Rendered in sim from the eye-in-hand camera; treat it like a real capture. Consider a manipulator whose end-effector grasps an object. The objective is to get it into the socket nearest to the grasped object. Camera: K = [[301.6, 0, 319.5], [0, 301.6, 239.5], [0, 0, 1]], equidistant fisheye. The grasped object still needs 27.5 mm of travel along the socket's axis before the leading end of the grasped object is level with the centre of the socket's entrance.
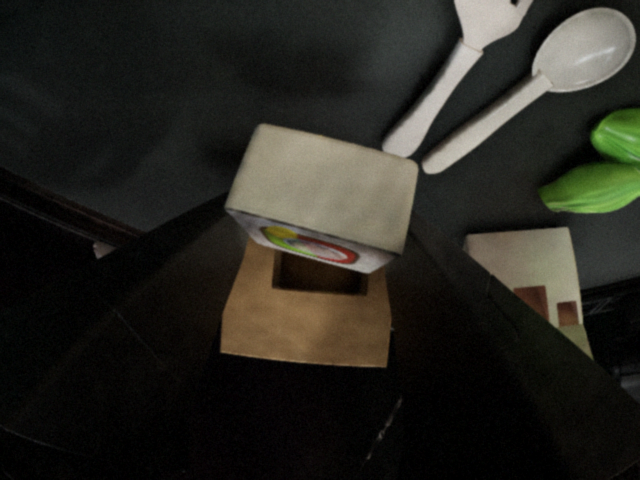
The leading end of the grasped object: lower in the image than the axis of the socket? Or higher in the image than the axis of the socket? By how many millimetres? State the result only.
higher, 10.7 mm

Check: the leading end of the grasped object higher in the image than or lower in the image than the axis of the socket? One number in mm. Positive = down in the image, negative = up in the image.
-10.7

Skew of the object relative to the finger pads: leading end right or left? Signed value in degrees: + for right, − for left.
1

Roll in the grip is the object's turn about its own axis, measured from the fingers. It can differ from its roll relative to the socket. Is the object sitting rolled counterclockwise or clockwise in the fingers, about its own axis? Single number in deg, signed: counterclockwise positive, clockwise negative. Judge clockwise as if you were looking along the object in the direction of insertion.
-10

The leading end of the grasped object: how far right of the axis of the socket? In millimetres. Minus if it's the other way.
-0.2

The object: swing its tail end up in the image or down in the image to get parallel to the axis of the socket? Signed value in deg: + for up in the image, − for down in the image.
-5

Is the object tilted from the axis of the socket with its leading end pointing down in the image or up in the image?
down

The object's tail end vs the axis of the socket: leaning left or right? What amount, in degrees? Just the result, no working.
0°

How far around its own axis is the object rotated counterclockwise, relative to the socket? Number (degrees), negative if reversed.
-11

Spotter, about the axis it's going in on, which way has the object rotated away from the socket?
Clockwise
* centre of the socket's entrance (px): (321, 264)
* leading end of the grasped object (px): (320, 226)
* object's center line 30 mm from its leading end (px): (322, 192)
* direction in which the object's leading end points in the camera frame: [-0.01, 0.21, 0.98]
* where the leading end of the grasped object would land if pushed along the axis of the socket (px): (320, 238)
